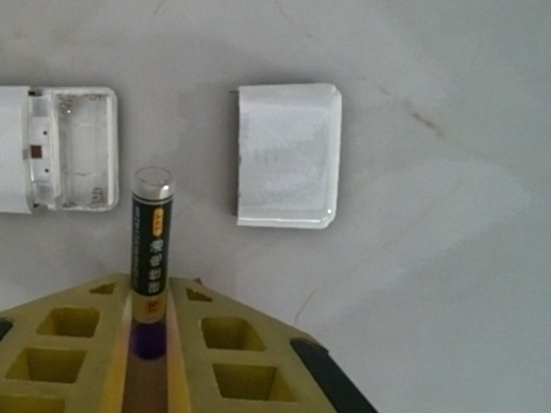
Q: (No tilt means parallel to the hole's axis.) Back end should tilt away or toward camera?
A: toward
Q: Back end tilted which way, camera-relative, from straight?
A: Away from the camera.
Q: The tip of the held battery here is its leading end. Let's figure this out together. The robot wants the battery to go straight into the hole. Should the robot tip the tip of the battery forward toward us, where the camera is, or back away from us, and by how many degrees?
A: Back away from us, 4 degrees.
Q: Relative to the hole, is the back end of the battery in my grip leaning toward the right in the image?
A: Yes
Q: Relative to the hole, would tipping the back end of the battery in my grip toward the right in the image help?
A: No
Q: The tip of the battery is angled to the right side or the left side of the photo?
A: It is angled to the left side.
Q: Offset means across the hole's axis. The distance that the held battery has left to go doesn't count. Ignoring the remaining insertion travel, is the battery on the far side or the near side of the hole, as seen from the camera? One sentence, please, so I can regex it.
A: It is on the near side.
